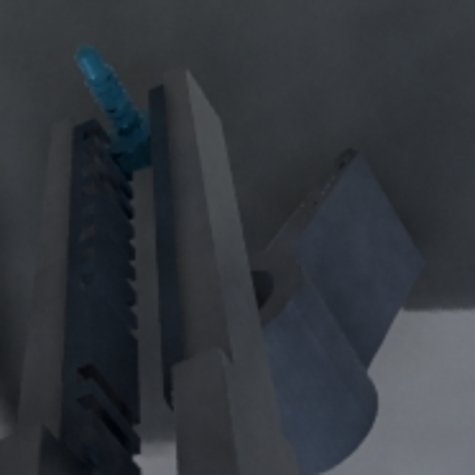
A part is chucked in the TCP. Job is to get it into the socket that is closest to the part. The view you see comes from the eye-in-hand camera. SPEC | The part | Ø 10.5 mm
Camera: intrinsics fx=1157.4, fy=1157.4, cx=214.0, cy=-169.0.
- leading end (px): (148, 155)
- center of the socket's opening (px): (241, 297)
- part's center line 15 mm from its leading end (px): (99, 76)
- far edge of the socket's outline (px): (231, 280)
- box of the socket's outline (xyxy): [209, 270, 274, 326]
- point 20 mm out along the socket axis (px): (176, 194)
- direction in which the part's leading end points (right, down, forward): [0.48, 0.85, 0.22]
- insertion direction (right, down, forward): [0.49, 0.85, 0.20]
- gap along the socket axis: 25.2 mm
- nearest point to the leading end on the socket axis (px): (158, 166)
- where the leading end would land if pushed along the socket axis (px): (229, 283)
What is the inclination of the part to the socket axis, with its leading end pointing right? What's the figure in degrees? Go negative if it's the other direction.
0
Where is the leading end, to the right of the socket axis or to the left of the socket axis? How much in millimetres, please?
0.4 mm left
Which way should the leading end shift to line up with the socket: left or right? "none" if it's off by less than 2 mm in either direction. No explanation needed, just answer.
none
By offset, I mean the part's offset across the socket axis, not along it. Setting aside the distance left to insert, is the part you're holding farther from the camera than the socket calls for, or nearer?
Farther
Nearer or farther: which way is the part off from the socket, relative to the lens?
Farther
